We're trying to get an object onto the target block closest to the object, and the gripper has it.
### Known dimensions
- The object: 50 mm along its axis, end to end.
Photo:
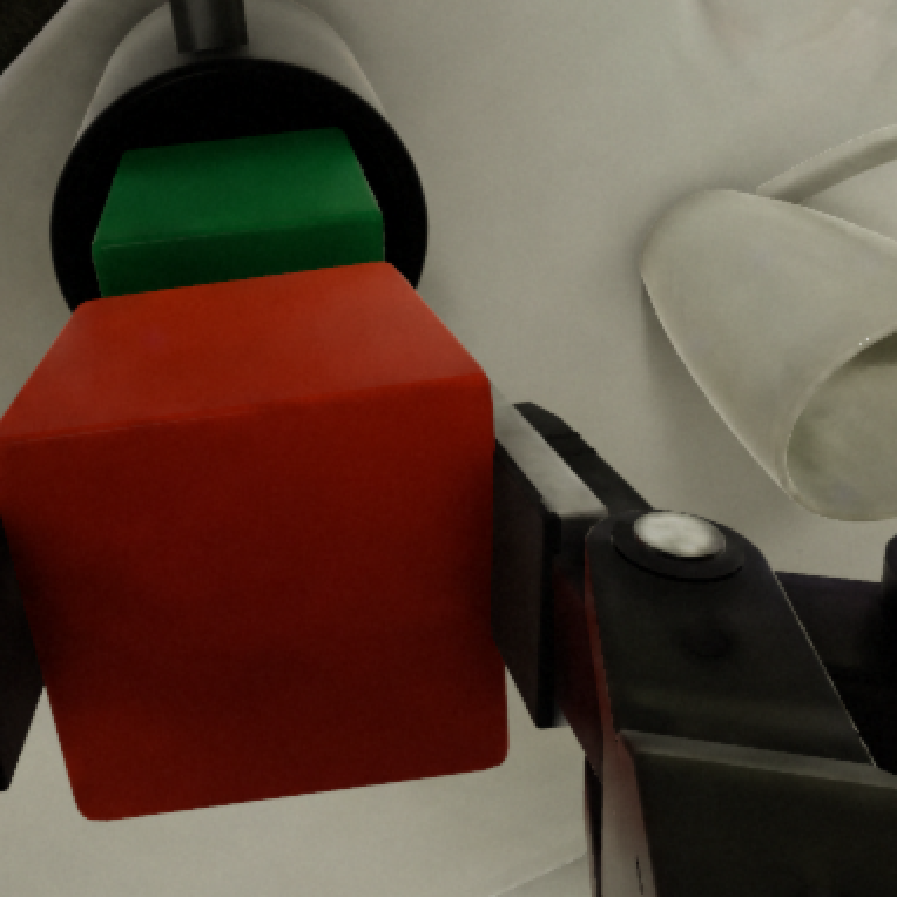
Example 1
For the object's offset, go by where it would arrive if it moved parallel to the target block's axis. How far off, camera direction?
3.2 mm too far from the camera.
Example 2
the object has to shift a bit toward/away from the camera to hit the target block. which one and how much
toward, 3.2 mm
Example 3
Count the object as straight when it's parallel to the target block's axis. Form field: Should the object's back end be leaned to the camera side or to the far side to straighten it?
The back end should be leaned 14° to the far side.
